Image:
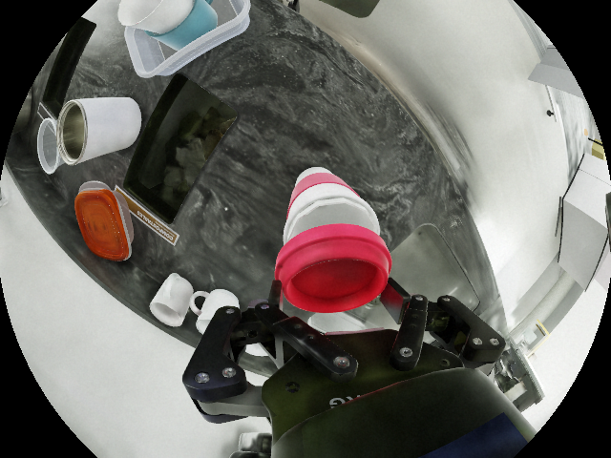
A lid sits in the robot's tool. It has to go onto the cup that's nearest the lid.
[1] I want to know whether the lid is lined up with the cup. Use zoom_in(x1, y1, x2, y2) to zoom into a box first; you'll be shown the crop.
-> zoom_in(240, 180, 410, 350)
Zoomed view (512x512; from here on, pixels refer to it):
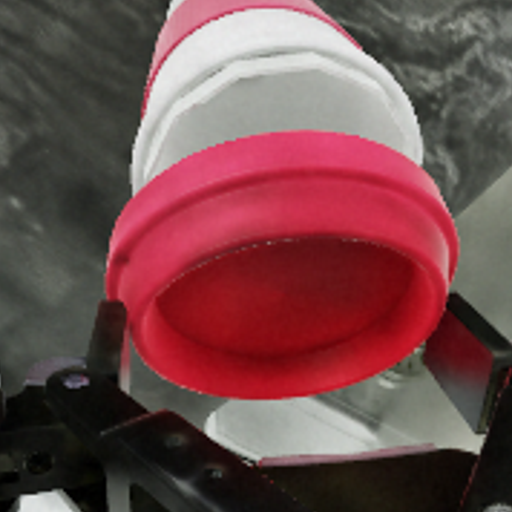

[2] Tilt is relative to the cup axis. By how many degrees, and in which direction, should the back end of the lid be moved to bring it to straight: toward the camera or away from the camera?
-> 13°, toward the camera

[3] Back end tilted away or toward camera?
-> away

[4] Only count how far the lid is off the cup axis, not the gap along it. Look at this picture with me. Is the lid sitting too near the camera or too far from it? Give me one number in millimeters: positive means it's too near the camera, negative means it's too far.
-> -4.4 mm

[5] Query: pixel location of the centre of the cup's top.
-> (286, 195)

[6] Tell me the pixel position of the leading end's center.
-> (281, 259)

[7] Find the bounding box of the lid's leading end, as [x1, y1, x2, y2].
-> [109, 129, 445, 344]

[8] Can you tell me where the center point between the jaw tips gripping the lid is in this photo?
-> (279, 314)

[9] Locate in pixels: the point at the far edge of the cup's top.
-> (312, 295)

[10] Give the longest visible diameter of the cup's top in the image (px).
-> 275

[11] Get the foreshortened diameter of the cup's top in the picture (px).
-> 229

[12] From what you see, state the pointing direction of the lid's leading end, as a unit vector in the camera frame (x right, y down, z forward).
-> [-0.03, -0.67, 0.74]

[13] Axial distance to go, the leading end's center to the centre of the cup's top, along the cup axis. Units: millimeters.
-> 21.7 mm

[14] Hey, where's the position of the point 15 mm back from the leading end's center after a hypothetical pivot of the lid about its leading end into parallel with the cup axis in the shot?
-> (290, 296)

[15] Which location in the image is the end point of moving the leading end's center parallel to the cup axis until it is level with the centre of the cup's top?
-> (269, 213)

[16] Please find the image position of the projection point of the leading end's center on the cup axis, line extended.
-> (299, 240)
